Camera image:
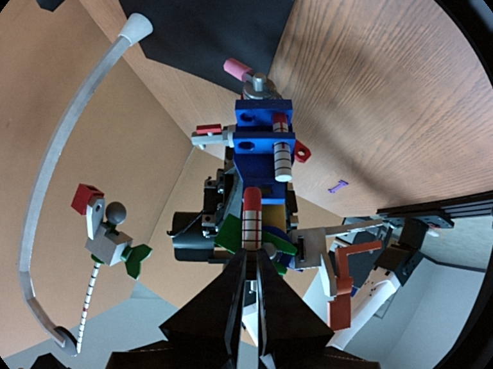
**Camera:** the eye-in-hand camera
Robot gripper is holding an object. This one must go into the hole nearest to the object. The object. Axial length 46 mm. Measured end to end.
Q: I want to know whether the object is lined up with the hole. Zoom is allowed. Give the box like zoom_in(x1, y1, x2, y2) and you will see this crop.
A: zoom_in(180, 110, 370, 300)
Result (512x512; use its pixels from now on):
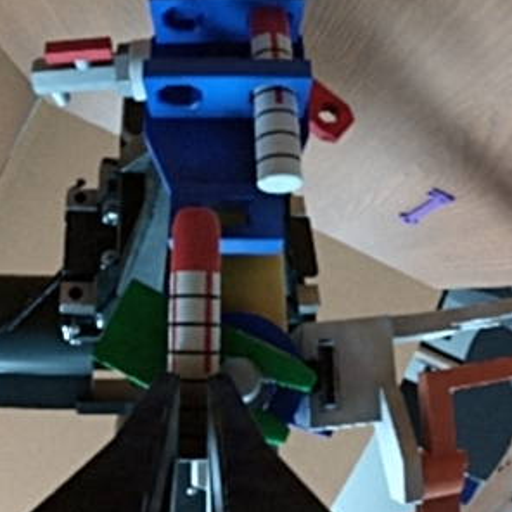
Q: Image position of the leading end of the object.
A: (196, 211)
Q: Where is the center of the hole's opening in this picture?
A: (180, 97)
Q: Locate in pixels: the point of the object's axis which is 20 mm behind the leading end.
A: (194, 317)
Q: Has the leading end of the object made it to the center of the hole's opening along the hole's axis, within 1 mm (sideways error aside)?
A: No
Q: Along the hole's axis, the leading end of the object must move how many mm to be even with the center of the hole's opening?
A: 27.2 mm
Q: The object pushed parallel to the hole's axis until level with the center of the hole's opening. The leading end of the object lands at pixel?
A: (197, 86)
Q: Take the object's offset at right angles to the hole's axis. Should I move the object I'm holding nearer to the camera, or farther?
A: I should move it farther.
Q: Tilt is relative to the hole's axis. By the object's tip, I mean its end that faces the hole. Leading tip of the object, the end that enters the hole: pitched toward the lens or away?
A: Toward the lens
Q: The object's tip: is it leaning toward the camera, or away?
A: toward
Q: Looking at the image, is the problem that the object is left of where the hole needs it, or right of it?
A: It's right of it.
